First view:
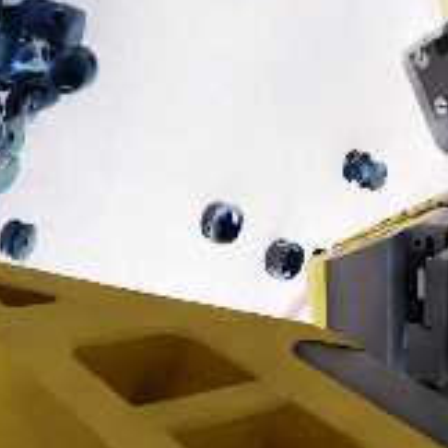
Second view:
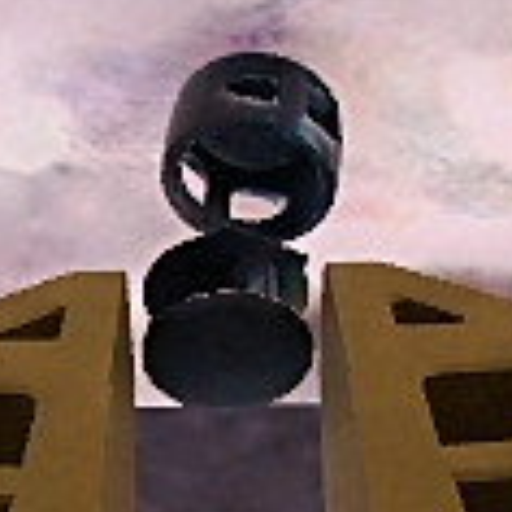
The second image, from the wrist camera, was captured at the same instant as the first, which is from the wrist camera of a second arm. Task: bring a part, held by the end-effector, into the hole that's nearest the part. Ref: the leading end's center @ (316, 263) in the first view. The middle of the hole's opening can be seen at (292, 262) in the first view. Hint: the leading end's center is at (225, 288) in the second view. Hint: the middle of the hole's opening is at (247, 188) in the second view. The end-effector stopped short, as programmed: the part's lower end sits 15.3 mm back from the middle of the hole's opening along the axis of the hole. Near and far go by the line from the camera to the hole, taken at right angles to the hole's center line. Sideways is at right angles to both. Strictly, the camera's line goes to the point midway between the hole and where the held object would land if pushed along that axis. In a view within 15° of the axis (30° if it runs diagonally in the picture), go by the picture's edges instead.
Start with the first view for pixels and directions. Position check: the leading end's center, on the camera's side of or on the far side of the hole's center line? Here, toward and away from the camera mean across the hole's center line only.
Camera's side
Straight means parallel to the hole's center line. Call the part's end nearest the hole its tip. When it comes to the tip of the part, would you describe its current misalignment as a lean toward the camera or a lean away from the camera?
Toward
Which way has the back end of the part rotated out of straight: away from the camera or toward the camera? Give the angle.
Away from the camera, 6°
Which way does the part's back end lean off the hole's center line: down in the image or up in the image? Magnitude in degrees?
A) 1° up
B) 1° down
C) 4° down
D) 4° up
D
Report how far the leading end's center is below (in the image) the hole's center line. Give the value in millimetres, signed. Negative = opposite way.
-2.7
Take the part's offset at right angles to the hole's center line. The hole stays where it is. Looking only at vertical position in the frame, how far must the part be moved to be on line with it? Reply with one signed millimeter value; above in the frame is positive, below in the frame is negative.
-2.7 mm
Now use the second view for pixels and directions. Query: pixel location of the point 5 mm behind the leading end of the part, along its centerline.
(227, 336)
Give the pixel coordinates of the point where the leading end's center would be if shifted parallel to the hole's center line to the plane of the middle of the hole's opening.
(244, 160)
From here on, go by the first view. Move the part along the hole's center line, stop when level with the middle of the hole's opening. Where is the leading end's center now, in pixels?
(291, 255)
